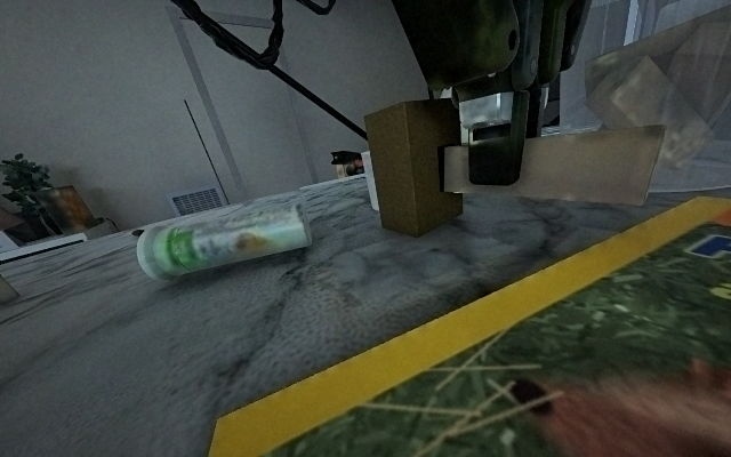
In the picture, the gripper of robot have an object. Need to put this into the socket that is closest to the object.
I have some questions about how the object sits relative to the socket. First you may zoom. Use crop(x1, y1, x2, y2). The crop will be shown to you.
crop(380, 20, 730, 370)
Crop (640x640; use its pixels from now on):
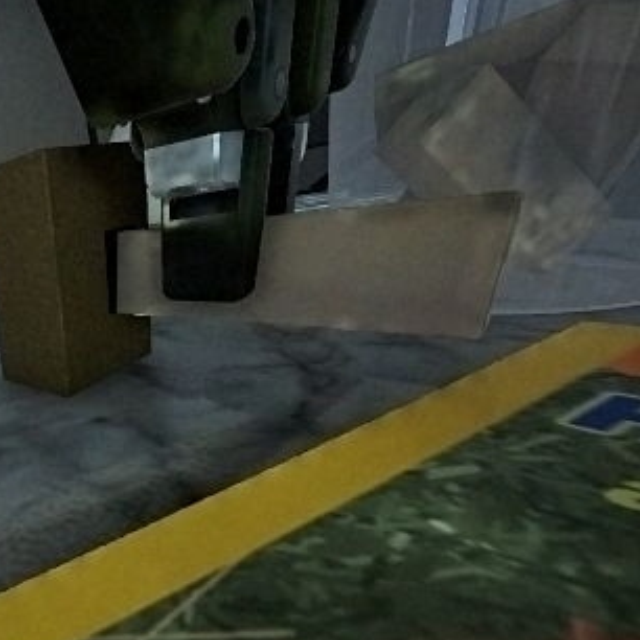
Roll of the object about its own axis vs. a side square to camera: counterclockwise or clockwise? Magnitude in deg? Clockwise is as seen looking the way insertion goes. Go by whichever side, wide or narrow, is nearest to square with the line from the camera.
5° counterclockwise
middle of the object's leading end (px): (128, 272)
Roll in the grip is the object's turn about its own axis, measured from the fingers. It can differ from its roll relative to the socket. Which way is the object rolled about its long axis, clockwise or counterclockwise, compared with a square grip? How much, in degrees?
7° clockwise
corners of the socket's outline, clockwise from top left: (104, 231), (134, 223), (137, 304), (109, 316)
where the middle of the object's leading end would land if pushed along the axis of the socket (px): (124, 272)
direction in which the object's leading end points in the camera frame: [-0.60, -0.19, 0.77]
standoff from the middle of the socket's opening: 1.5 mm
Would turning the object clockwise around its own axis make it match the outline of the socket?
no
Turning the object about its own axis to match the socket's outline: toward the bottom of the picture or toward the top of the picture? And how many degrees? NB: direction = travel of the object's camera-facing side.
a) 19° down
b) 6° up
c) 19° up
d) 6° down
d
